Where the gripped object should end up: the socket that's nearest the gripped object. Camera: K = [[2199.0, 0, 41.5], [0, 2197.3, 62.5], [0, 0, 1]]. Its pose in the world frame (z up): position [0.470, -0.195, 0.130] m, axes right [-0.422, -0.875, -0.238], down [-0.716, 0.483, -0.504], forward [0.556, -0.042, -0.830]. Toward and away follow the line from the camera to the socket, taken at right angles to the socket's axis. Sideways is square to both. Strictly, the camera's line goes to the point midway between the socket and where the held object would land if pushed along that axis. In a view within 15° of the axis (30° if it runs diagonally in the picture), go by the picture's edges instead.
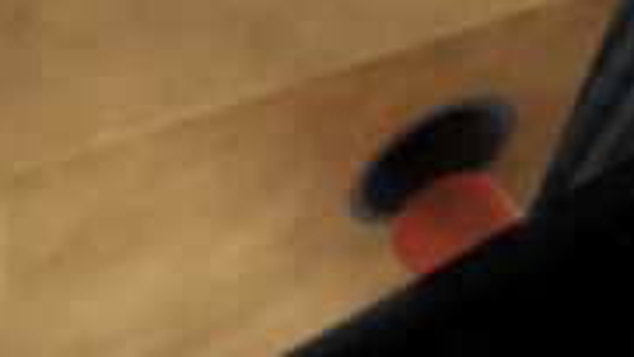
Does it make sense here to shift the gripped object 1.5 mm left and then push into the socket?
No. That move goes the wrong way. Tilt the gripped object's back end 8° away from the camera, pivoting on its leading end. Shift the gripped object 1.5 mm right. Then guide it straight in.
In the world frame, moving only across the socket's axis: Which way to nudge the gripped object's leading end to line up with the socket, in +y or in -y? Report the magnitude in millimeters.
-y, 1.5 mm
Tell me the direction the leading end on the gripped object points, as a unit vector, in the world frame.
[0.99, 0.00, -0.13]
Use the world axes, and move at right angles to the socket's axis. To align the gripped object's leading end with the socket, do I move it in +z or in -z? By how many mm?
+z, 0.3 mm
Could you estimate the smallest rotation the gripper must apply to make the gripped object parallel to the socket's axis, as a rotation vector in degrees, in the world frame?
[0, -8, 0]
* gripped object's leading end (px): (442, 216)
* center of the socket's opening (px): (432, 162)
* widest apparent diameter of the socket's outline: 162 px
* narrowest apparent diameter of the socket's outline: 71 px
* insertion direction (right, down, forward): [-0.42, -0.72, 0.56]
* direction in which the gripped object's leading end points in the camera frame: [-0.38, -0.65, 0.66]
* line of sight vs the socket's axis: 64°
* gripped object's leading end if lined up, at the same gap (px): (462, 203)
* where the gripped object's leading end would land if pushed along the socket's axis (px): (413, 175)
